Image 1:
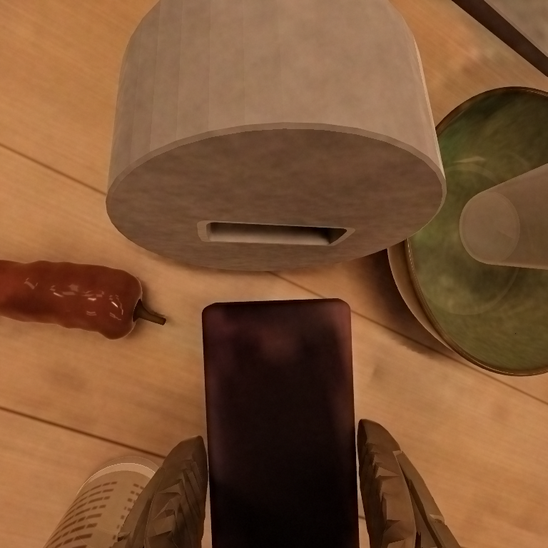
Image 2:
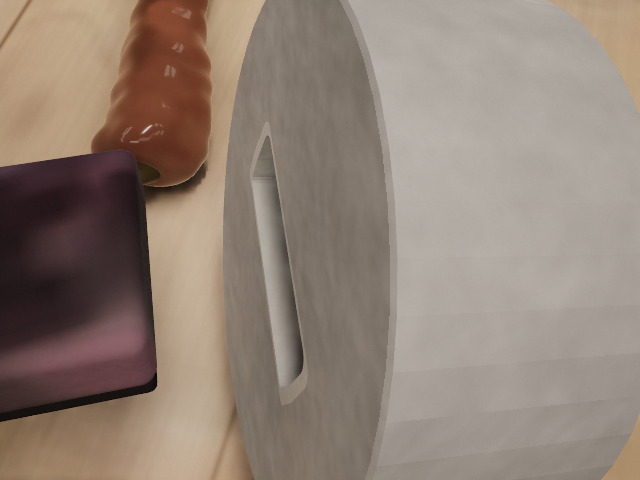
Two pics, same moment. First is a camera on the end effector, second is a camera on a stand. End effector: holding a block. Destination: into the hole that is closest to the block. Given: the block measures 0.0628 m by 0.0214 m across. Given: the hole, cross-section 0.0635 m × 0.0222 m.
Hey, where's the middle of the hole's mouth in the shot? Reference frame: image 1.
[276, 235]

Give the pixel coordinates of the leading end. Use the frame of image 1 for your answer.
[275, 301]

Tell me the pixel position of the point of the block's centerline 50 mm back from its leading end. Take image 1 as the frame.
[280, 412]

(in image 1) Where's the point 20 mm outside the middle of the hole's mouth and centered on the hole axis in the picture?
[278, 276]

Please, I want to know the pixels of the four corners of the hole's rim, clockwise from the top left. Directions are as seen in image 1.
[206, 221], [350, 228], [330, 245], [206, 240]

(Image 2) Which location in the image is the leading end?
[147, 259]

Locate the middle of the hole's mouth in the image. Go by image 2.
[274, 258]

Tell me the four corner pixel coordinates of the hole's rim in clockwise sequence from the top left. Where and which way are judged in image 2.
[268, 128], [305, 367], [281, 395], [251, 176]

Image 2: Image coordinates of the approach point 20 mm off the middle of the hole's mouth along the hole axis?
[194, 260]

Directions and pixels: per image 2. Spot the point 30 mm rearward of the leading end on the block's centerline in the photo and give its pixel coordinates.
[16, 281]

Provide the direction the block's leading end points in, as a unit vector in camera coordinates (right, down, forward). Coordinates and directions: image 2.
[0.98, -0.17, 0.14]

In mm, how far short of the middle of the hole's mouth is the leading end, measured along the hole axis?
31 mm

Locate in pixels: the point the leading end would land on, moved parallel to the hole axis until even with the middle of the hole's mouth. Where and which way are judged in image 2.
[272, 257]

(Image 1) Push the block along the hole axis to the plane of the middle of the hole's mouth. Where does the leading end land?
[272, 236]

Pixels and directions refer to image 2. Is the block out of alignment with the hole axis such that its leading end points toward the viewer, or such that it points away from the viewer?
toward

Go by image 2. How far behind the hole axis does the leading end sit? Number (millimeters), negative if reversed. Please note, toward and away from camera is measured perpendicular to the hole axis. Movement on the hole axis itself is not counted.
2

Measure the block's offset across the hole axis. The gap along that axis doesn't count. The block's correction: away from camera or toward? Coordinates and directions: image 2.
Toward the camera.

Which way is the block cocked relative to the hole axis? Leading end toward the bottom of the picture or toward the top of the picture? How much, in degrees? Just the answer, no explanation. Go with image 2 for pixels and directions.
up, 9.0°

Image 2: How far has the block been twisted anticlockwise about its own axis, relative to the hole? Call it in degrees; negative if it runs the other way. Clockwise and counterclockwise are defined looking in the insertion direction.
15.4
